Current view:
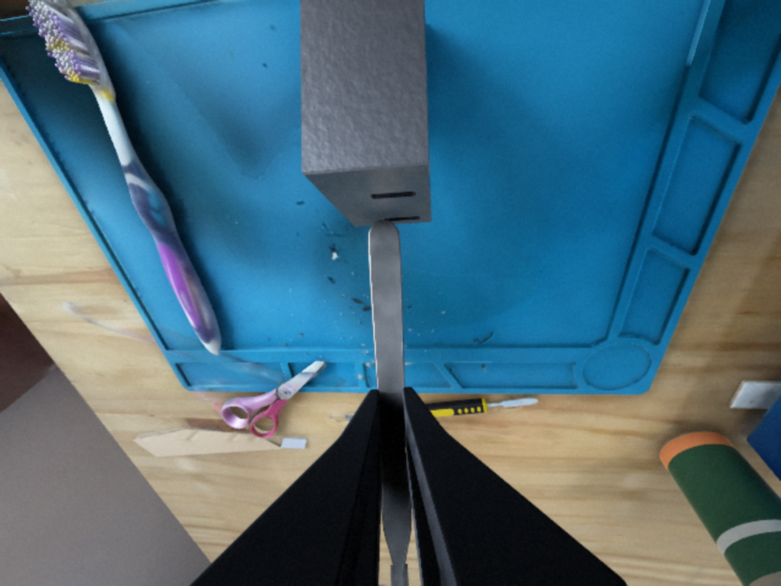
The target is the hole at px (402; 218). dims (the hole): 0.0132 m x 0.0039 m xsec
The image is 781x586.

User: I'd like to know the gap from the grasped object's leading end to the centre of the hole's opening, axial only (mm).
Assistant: 2.2

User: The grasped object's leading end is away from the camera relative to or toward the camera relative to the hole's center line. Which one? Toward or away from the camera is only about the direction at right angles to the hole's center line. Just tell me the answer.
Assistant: toward

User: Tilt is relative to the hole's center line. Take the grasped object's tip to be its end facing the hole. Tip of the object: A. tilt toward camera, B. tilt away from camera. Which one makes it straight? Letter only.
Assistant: A

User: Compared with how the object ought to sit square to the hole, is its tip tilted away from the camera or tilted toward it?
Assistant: Away from the camera

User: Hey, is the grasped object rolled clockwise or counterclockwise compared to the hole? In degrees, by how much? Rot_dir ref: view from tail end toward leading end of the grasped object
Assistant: 9° clockwise

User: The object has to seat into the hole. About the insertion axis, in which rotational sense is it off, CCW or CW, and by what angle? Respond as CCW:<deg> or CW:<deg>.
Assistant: CW:9

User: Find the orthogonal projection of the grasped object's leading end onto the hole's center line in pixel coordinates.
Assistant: (402, 224)

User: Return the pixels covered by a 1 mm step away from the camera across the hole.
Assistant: 0.8

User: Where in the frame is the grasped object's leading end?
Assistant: (383, 220)

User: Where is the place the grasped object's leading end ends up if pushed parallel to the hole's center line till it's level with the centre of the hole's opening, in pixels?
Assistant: (382, 213)

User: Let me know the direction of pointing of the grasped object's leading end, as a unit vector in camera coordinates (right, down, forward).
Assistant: [-0.05, -0.99, 0.12]
